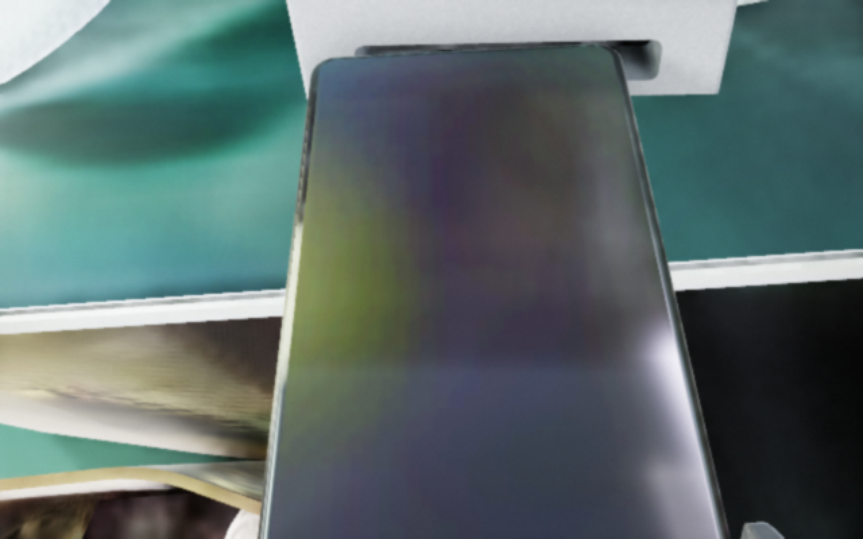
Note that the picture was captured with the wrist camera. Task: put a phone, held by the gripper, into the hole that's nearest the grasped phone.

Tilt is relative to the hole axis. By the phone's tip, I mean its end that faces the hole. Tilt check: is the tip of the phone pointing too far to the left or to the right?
left
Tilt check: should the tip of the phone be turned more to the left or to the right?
right
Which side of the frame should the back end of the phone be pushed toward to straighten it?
Left
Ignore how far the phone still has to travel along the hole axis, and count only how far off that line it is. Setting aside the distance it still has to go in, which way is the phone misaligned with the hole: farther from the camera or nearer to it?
Nearer
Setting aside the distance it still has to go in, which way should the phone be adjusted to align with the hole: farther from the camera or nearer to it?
Farther
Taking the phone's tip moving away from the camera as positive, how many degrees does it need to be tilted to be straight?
7°
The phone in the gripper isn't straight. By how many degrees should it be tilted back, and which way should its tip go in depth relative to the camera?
7°, tip away from the camera
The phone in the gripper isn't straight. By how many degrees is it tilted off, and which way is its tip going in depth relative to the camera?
7°, tip toward the camera
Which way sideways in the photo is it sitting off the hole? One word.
left
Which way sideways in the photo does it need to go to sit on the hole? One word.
right
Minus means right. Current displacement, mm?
10 mm
